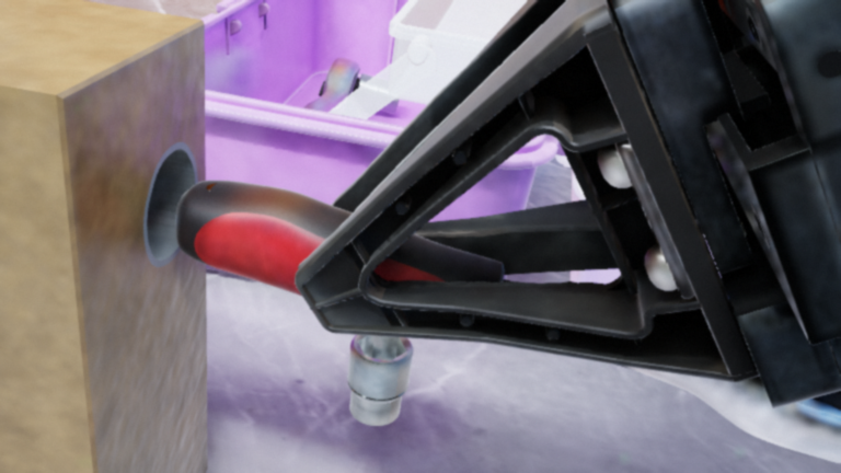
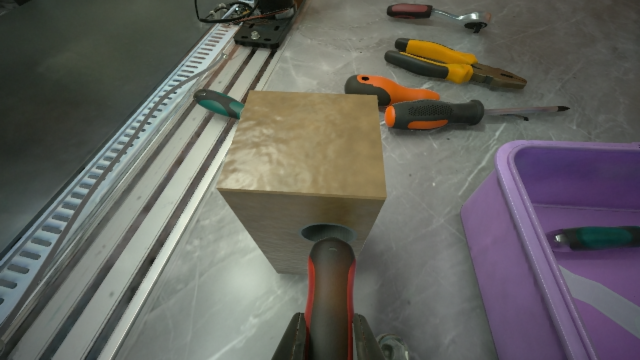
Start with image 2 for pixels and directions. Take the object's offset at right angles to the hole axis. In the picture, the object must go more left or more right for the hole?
More left
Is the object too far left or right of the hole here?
right
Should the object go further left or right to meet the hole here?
left
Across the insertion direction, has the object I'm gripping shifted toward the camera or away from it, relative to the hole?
It has shifted away from the camera.
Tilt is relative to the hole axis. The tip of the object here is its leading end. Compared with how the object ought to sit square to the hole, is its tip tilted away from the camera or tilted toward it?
Toward it
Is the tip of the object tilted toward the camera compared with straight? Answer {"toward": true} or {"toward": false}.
{"toward": true}
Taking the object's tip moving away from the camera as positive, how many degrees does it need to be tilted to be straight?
6.3°
